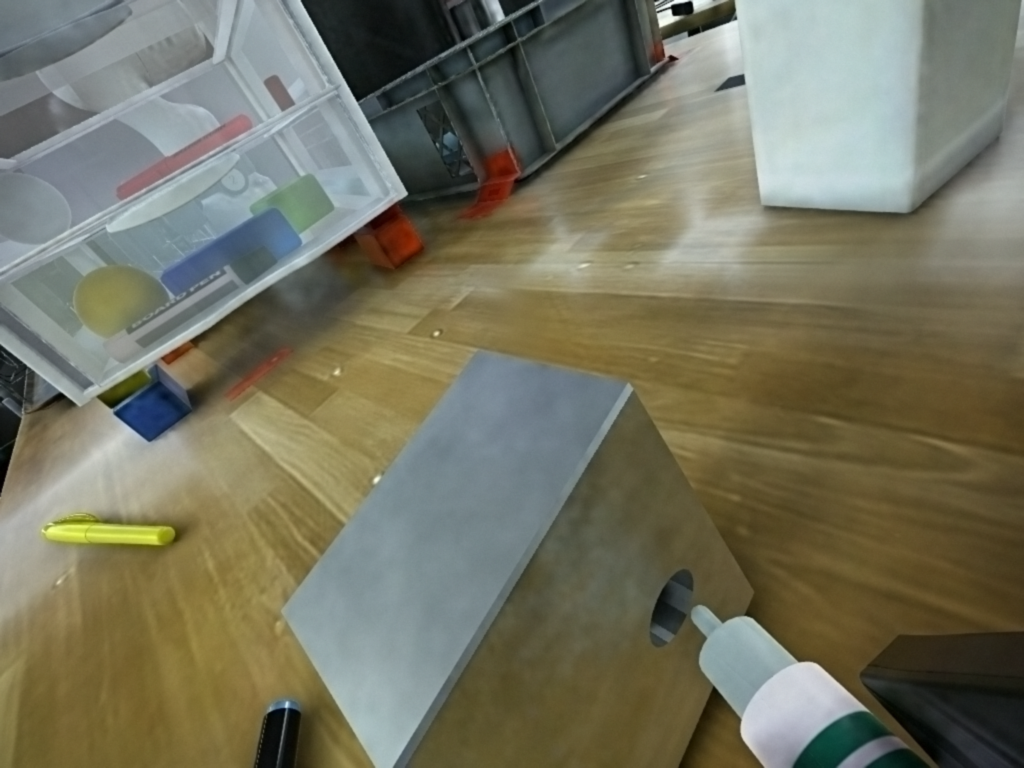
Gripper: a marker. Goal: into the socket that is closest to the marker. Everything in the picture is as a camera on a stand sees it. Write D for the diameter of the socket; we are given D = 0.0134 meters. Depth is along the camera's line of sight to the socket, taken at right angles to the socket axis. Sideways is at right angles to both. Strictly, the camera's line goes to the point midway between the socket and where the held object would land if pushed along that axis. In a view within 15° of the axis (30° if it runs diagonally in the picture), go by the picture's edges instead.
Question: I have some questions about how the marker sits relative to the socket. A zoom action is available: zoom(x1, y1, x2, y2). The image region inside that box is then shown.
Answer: zoom(600, 448, 920, 768)
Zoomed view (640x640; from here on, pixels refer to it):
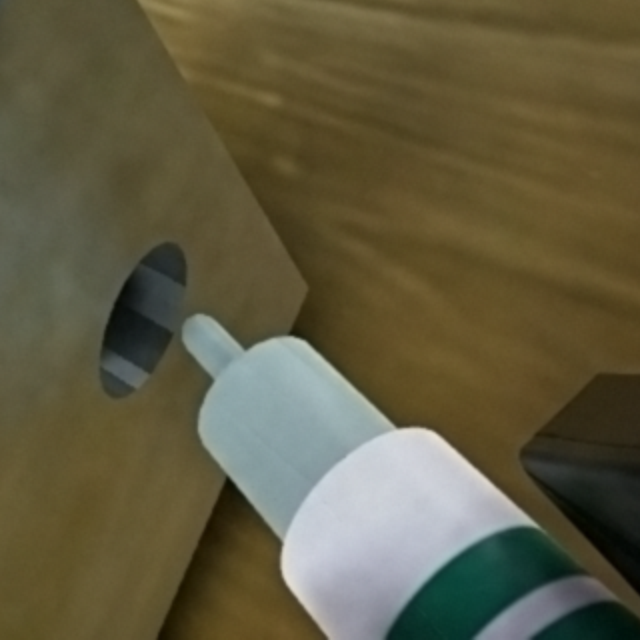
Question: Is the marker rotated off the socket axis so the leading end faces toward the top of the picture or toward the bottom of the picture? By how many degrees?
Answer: 17° up
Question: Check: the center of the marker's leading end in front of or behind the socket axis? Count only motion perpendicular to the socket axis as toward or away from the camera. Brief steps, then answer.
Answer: Leading end at [189, 322], socket at [145, 319]
Gap along the axis ≈ 2.8 mm
Pushed straight in, it lands at [158, 304]
Its miss has a component of 6.0 px away from the viewer
Scale that way ≈ 4.84 px/mm
Offset = 6.0 / 4.84 = 1.2 mm
So: behind
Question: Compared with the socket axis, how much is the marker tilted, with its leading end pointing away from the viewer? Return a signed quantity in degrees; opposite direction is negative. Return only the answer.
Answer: 15
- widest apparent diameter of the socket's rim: 168 px
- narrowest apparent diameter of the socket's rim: 66 px
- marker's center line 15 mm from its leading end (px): [333, 478]
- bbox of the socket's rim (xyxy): [99, 241, 186, 399]
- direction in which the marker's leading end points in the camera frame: [-0.33, -0.30, 0.90]
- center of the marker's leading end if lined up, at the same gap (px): [176, 337]
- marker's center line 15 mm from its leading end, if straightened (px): [385, 430]
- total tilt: 23°
